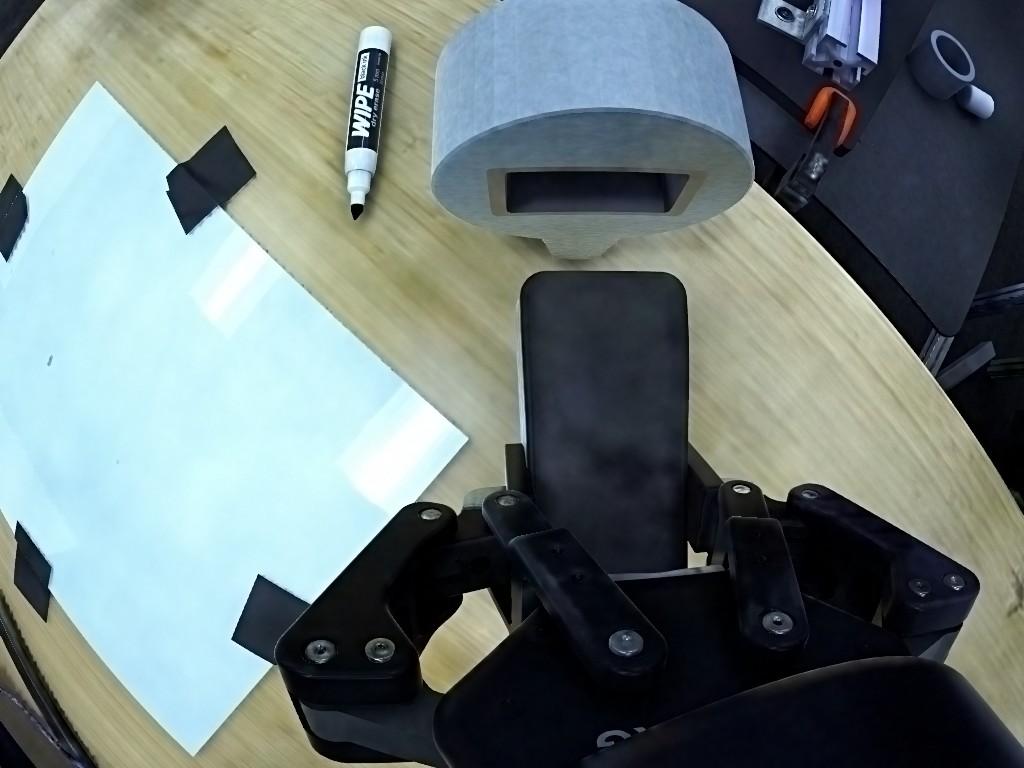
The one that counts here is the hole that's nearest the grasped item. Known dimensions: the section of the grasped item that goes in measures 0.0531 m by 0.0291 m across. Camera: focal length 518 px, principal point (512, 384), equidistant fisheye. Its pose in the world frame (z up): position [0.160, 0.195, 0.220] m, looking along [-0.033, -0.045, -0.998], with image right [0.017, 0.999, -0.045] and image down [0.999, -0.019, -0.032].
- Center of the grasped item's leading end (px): (597, 278)
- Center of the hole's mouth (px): (594, 193)
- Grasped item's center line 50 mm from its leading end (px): (602, 434)
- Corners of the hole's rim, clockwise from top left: (500, 172), (694, 174), (668, 213), (507, 213)
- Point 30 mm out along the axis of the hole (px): (598, 282)
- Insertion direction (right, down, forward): [-0.02, -1.00, 0.03]
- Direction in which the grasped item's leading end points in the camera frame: [-0.01, -1.00, 0.07]
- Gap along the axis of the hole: 28 mm
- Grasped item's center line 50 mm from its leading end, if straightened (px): (602, 434)

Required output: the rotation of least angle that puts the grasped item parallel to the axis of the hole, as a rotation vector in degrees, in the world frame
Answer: [0, 2, 0]

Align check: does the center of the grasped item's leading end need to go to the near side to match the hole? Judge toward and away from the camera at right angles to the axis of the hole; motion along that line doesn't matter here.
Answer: Yes

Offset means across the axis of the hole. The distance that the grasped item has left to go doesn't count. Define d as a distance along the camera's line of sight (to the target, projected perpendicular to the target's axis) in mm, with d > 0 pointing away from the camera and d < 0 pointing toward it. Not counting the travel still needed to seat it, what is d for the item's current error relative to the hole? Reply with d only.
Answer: 6

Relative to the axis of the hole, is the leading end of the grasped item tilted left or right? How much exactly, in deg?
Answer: Left, 0.1 degrees

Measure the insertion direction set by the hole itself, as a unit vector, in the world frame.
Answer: [-1.00, 0.00, 0.00]

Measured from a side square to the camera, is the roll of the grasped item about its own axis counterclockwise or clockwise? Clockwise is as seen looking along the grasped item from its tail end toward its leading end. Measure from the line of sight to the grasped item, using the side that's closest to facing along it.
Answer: Clockwise

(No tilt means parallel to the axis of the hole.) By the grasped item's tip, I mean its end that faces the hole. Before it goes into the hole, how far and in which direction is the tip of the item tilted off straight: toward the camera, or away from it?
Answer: 1.9° away from the camera

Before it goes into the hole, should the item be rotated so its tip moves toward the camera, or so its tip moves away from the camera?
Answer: It should be rotated so its tip moves toward the camera.

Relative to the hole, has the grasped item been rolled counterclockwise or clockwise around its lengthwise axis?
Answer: Clockwise

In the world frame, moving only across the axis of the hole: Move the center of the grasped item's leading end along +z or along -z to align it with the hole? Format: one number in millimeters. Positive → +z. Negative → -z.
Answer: 6
